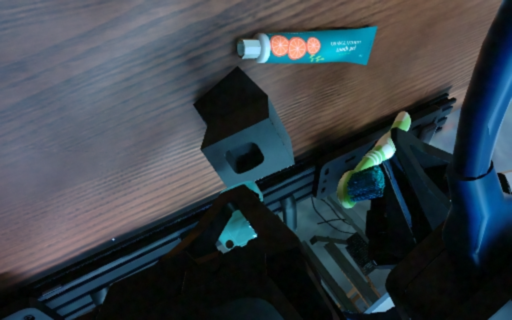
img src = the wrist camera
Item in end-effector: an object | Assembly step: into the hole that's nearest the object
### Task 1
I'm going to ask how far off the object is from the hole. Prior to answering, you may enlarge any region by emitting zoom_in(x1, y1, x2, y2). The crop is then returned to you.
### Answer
zoom_in(150, 110, 320, 280)
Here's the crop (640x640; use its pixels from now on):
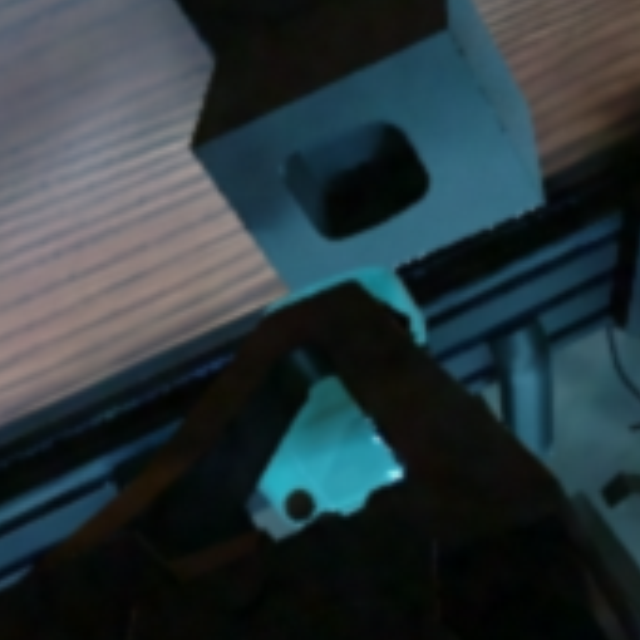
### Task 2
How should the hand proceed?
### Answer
Move the object 5 mm to the near side. Then push it straight in.
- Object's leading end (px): (346, 312)
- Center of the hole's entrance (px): (357, 180)
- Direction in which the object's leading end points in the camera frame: [0.00, -0.52, 0.86]
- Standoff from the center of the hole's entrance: 32 mm
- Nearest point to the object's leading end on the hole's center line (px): (349, 287)
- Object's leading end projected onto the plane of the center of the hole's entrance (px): (354, 202)
